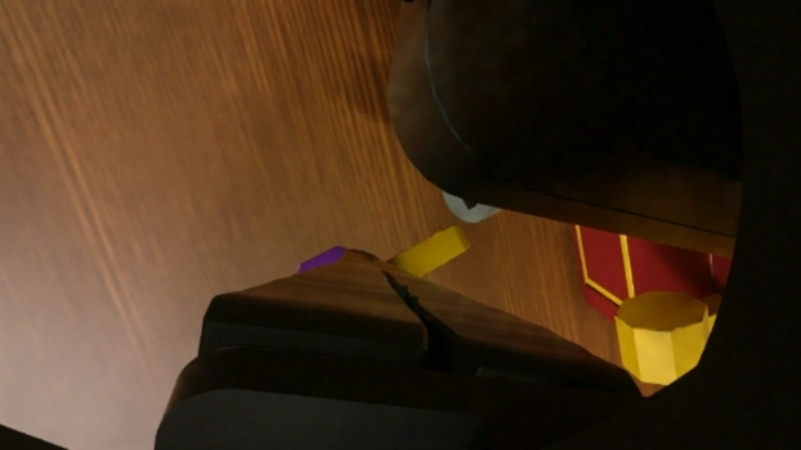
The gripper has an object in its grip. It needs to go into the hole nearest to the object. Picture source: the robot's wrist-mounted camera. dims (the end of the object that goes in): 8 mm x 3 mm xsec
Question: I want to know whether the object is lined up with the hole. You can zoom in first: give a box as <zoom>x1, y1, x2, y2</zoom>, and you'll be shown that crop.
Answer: <zoom>320, 130, 530, 340</zoom>
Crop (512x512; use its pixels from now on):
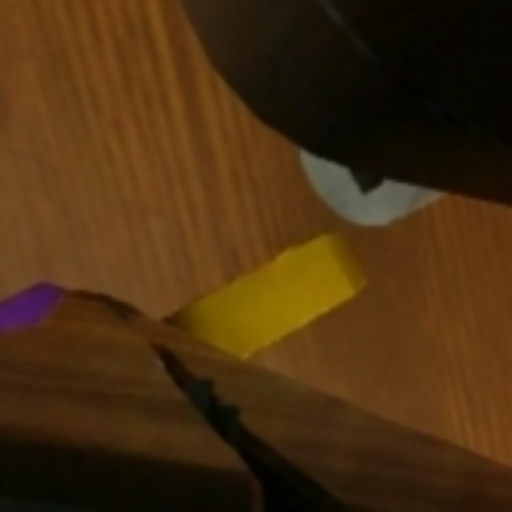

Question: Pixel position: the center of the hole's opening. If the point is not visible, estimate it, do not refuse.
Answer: [354, 154]

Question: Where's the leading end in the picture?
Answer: [351, 255]

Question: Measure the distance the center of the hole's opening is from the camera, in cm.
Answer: 14.9 cm

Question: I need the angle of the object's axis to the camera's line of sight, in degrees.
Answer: 59°

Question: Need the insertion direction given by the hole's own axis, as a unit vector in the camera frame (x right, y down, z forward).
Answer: [0.73, -0.34, 0.59]

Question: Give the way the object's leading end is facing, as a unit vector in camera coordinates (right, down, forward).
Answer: [0.80, -0.41, 0.44]

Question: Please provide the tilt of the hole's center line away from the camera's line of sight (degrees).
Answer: 46°

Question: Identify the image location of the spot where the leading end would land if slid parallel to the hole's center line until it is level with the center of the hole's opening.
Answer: [354, 254]

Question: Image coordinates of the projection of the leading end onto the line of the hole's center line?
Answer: [351, 155]

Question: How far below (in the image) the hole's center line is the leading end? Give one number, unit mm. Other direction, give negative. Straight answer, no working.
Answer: +10.2

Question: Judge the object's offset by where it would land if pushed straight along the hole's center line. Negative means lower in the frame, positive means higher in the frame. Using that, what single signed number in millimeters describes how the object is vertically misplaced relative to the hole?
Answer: -10.2 mm

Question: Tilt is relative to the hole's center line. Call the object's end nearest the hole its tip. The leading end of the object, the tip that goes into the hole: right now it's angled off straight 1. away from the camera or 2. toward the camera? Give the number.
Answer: 2

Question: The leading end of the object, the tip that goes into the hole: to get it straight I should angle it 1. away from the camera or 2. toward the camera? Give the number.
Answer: 1

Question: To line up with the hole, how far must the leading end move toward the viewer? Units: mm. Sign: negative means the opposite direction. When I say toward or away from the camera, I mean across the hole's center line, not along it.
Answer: +7.5

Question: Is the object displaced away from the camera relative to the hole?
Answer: Yes
